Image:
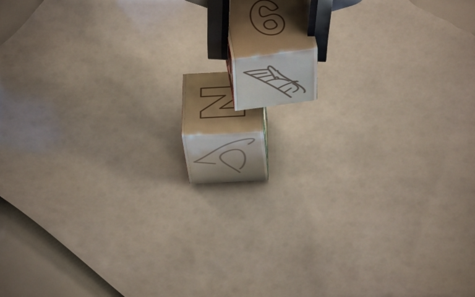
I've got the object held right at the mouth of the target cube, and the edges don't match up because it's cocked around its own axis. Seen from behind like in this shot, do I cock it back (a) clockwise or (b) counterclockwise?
a
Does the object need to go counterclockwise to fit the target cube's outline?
No
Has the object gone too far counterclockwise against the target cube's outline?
Yes
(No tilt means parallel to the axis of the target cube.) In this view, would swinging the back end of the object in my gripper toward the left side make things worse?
No
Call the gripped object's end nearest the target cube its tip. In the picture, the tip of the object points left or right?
left
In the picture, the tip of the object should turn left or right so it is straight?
right
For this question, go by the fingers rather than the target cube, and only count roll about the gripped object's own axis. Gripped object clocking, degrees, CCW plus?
+10°
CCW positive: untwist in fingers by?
-10°
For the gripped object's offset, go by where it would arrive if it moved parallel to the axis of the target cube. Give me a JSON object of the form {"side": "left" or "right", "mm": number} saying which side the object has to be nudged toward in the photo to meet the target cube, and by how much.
{"side": "left", "mm": 18.0}
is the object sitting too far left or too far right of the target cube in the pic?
too far right
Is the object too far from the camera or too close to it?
Too far from the camera, by 3.1 mm.
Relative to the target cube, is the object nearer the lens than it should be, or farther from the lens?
Farther
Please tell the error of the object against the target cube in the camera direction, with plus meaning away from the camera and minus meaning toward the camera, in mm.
+3.1 mm
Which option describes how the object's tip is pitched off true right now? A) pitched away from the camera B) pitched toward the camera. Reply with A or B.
A
